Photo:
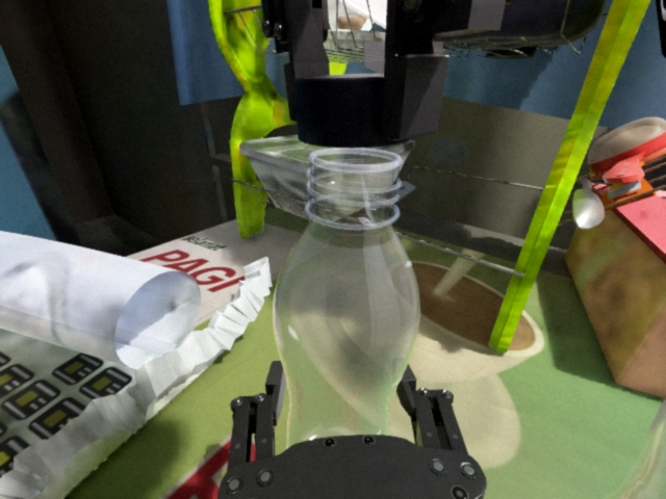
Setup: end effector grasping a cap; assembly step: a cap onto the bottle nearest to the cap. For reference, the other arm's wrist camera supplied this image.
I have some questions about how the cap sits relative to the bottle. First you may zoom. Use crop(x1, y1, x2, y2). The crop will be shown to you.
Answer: crop(260, 10, 430, 180)
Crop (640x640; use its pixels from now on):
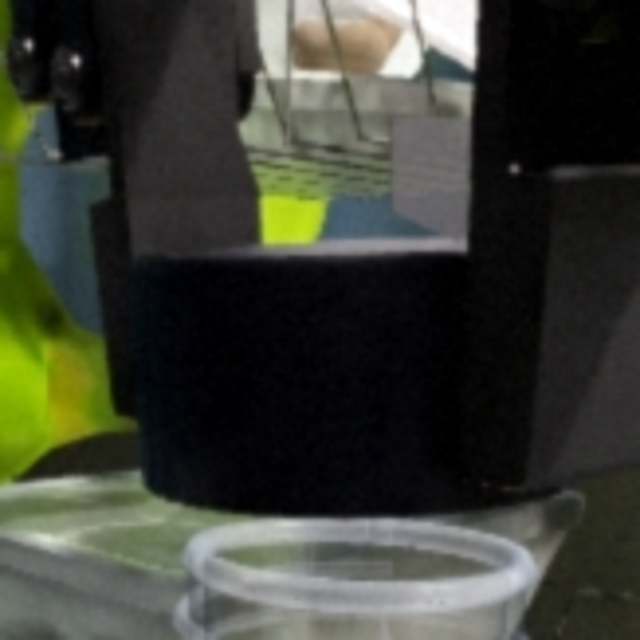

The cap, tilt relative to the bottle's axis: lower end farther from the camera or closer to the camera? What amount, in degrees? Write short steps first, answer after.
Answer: If it were straight, the cap would be seen about 83° from end-on
It's seen about 80° from end-on
Its rear end leans 83 - 80 = 3° closer to the camera, so its lower end points farther from the camera
Answer: 3° farther

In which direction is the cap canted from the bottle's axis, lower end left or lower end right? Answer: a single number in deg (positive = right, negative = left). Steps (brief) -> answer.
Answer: Lower end at (361, 471)
10 mm back along its center line: (362, 351)
If it were straight, that would be at (368, 350)
The difference has a component of 5.7 px left
At about 11.43 px/mm, that's 5.7 / 11.43 = 0.5 mm
Its rear end leans asin(0.5 / 10) = 3° that way, so its lower end points right
Answer: 3
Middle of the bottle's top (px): (357, 545)
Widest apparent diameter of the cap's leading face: 444 px
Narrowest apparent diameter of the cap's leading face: 83 px
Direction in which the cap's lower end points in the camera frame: [0.03, 0.86, 0.51]
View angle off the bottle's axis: 80°
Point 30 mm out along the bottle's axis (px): (378, 171)

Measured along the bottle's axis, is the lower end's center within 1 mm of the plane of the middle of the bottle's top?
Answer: No
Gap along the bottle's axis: 6.6 mm
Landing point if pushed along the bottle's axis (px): (357, 545)
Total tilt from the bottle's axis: 4°
